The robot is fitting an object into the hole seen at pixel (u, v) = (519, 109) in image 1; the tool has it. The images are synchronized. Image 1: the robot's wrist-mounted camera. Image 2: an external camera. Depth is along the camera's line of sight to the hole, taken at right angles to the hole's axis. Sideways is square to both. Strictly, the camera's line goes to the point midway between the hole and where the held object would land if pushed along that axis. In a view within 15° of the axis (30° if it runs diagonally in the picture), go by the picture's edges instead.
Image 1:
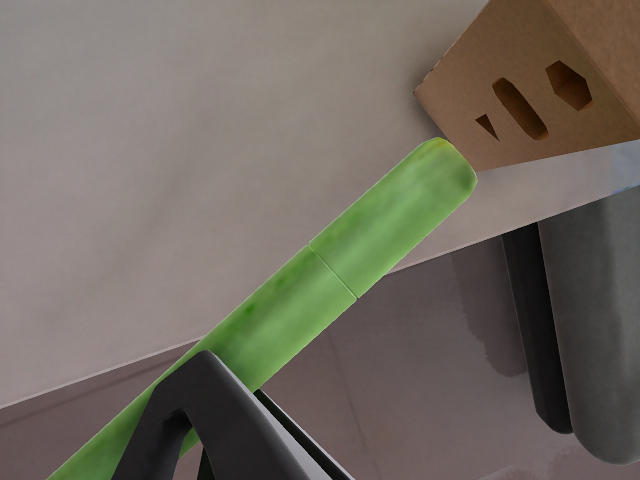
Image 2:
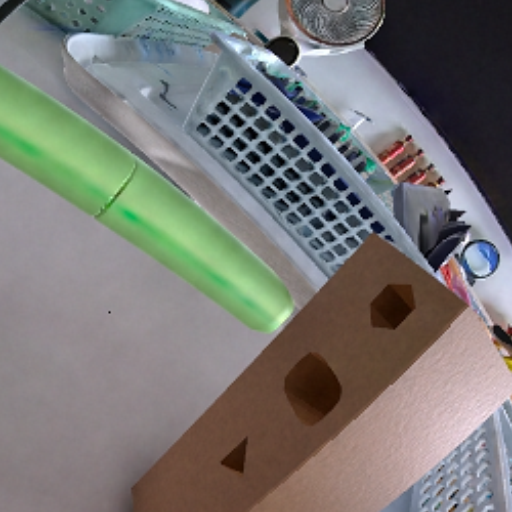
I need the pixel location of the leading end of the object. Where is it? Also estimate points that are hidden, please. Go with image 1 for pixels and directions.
[458, 157]

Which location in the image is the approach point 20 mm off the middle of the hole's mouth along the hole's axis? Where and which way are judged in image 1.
[453, 163]

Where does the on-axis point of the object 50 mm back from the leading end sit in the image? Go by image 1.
[290, 308]

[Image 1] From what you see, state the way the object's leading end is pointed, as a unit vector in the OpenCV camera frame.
[0.74, -0.67, 0.01]

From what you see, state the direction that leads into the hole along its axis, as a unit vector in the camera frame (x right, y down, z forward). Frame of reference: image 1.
[0.77, -0.63, -0.05]

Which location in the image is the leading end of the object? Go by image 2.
[272, 307]

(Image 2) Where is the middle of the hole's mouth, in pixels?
[310, 387]

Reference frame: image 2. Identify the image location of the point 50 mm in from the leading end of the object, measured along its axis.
[45, 137]

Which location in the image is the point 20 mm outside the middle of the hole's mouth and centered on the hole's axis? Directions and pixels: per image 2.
[246, 344]

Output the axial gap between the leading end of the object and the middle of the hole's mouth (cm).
2.1 cm

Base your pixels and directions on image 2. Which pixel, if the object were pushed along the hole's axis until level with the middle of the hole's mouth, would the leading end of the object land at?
[336, 356]

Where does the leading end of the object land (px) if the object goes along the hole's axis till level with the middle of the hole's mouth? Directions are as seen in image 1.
[531, 98]

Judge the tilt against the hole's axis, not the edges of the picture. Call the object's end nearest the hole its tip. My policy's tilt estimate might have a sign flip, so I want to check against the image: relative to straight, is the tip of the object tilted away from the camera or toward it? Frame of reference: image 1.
The tip is tilted away from the camera.

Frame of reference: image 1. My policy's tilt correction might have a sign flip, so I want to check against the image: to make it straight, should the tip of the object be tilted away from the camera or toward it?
The tip should be tilted toward the camera.

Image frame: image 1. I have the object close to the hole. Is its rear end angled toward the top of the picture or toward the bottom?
Bottom

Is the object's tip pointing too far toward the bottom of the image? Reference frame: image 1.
No

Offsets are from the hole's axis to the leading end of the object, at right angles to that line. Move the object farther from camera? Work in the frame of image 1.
Yes

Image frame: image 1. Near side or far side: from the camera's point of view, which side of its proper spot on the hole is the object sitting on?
Near side

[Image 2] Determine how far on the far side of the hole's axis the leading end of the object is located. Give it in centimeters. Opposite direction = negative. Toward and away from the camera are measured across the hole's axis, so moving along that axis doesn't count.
-0.1

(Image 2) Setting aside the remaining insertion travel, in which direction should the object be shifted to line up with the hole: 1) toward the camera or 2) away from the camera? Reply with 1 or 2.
2
